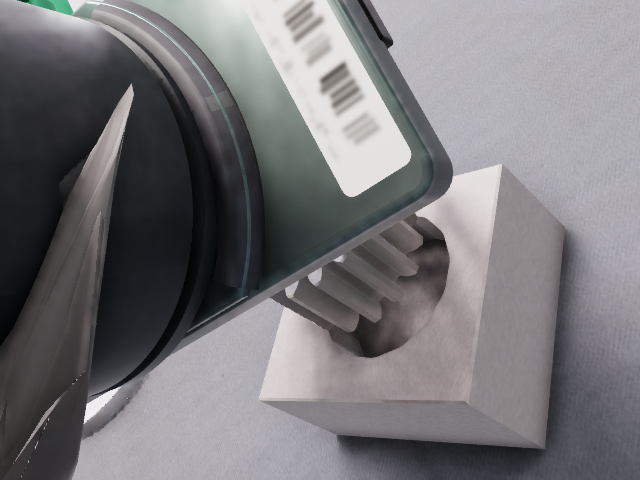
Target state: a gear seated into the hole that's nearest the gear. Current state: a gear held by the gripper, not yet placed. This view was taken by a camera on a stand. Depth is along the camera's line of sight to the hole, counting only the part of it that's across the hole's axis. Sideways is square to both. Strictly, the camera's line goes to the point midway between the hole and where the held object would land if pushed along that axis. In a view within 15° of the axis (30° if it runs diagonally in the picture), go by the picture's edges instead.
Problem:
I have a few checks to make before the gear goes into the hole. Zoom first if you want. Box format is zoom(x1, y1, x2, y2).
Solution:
zoom(240, 120, 530, 410)
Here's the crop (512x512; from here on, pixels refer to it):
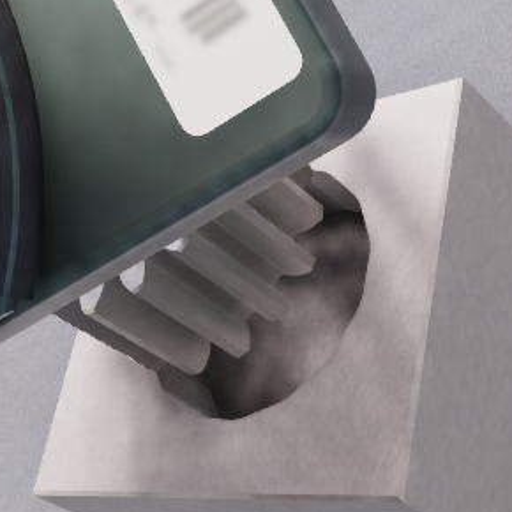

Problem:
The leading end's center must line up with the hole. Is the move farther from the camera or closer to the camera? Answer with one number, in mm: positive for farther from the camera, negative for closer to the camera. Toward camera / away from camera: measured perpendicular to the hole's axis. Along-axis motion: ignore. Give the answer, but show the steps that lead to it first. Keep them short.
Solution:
Leading end at [210, 251], hole at [252, 288]
Gap along the axis ≈ 5.4 mm
Pushed straight in, it lands at [231, 265]
Its miss has a component of 30.2 px farther from the camera
Scale that way ≈ 4.09 px/mm
Offset = 30.2 / 4.09 = 7.4 mm
So: -7.4

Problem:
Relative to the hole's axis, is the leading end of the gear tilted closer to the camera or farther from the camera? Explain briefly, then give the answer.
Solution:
Leading end at [210, 251]
10 mm back along its center line: [172, 224]
If it were straight, that would be at [169, 223]
The difference has a component of 3.3 px closer to the camera
At about 3.84 px/mm, that's 3.3 / 3.84 = 0.9 mm
Its tail end leans asin(0.9 / 10) = 5° that way, so its leading end points farther from the camera
So: farther

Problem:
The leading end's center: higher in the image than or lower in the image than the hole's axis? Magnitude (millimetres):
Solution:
higher, 1.1 mm

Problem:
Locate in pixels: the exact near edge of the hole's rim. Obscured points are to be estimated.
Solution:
[337, 347]

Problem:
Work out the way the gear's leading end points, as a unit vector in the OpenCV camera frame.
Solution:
[0.63, 0.44, 0.65]

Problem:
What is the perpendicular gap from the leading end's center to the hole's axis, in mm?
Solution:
7.5 mm
